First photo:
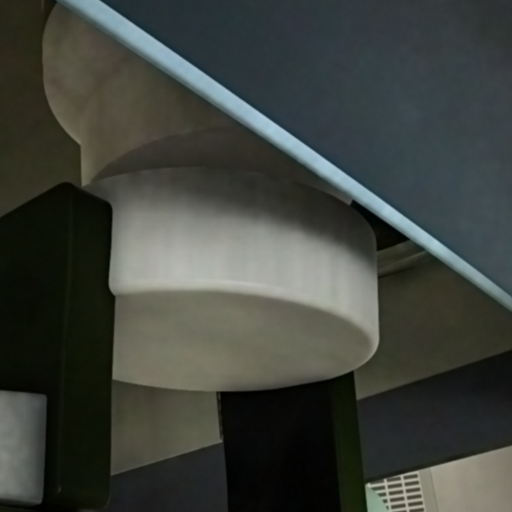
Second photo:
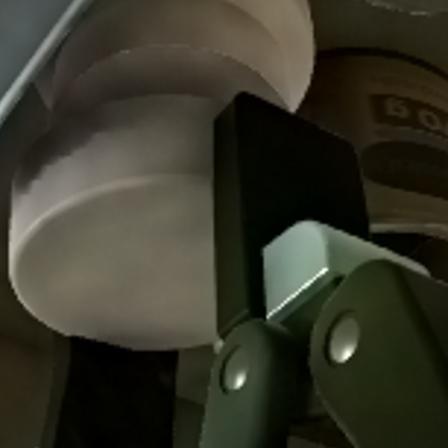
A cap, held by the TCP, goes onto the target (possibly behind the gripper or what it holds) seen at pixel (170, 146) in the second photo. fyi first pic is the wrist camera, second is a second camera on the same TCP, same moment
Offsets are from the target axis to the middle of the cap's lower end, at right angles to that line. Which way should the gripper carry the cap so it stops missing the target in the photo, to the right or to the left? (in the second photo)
It should carry it to the right.
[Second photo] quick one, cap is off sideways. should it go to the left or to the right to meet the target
to the right
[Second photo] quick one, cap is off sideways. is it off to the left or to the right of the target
to the left
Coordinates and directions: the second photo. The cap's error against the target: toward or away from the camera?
Away
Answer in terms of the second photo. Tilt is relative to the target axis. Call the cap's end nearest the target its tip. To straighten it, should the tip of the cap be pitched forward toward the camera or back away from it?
The tip should be pitched back away from the camera.
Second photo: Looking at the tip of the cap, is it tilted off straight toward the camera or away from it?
Toward
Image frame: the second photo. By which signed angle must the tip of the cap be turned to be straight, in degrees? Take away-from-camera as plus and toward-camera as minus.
+6°
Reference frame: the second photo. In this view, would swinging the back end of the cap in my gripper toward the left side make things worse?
No
